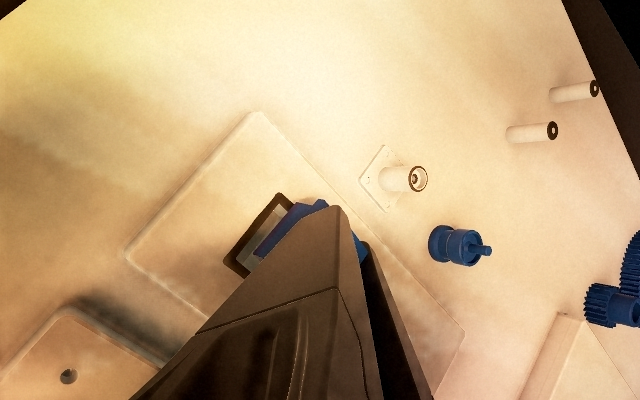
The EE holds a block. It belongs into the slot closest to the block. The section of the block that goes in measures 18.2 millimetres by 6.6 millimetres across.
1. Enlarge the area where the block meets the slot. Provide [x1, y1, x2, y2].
[210, 170, 350, 310]
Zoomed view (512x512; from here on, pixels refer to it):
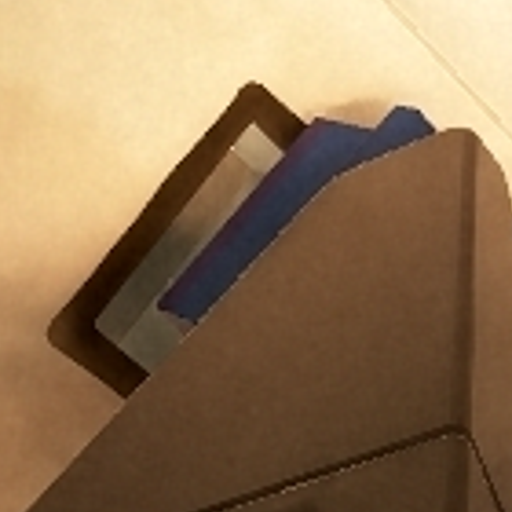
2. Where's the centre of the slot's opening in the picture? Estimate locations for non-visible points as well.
(209, 249)
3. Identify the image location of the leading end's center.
(264, 237)
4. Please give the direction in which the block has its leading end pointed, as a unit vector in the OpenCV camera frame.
[-0.62, -0.12, 0.78]
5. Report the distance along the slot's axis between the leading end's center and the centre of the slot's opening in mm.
4.6 mm
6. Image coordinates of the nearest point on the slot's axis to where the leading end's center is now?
(236, 257)
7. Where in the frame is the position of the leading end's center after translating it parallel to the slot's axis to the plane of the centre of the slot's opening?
(236, 230)
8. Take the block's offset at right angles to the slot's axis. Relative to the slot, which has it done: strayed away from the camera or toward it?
away
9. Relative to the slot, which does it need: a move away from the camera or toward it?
toward
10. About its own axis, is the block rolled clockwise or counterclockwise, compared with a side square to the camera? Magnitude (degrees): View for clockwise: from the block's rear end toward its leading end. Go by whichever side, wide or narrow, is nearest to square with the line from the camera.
Clockwise, 25 degrees
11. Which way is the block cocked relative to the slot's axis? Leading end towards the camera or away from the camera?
Towards
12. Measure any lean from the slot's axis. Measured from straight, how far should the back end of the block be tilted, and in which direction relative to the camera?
7°, toward the camera
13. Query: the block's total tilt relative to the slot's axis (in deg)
7 degrees
